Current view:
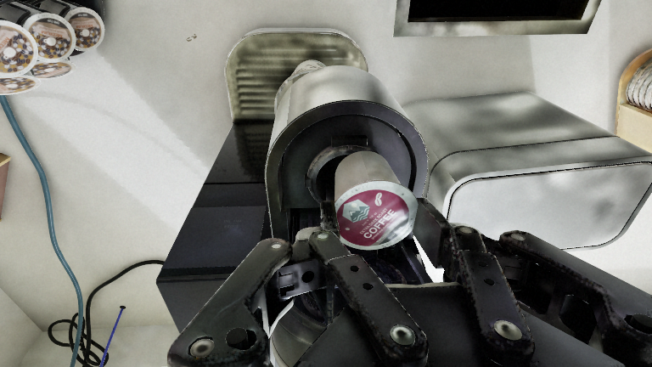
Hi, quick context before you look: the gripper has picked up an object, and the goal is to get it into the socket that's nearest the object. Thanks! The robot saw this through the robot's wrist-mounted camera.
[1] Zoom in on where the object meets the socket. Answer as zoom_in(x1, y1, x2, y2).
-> zoom_in(270, 80, 430, 240)
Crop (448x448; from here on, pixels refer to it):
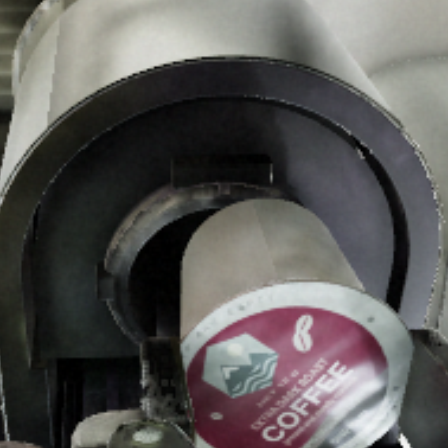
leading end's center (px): (258, 265)
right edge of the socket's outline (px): (307, 265)
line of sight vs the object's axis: 34 degrees
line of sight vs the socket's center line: 35 degrees
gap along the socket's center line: 7.2 mm
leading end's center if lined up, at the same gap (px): (221, 304)
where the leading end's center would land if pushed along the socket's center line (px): (253, 249)
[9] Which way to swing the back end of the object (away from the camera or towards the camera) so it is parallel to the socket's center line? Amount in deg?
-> 0 degrees
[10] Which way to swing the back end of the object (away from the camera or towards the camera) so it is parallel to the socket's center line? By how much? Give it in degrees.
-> 0 degrees
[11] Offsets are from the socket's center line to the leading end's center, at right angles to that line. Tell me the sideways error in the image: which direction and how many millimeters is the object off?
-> Right, 11.0 mm
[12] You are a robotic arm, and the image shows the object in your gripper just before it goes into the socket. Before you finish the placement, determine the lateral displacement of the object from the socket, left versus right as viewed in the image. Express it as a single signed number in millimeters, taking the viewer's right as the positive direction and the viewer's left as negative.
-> +11.0 mm
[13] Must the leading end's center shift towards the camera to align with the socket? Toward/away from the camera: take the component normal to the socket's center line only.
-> no
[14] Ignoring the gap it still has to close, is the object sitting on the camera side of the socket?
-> Yes
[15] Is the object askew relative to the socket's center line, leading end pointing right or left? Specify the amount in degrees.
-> right, 1 degree
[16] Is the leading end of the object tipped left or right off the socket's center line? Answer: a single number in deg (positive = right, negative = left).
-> 1
